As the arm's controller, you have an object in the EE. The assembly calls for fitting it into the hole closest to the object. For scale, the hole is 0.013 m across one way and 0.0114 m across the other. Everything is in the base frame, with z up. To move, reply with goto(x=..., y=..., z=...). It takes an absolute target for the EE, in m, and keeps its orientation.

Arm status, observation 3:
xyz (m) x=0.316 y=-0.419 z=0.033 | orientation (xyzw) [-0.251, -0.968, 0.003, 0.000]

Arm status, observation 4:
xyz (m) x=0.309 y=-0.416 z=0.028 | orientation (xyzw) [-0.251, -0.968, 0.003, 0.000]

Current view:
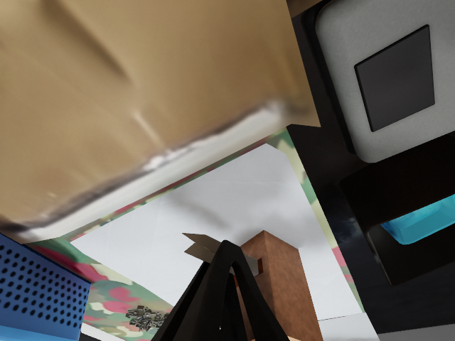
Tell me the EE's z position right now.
0.028

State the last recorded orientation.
[-0.251, -0.968, 0.003, 0.000]
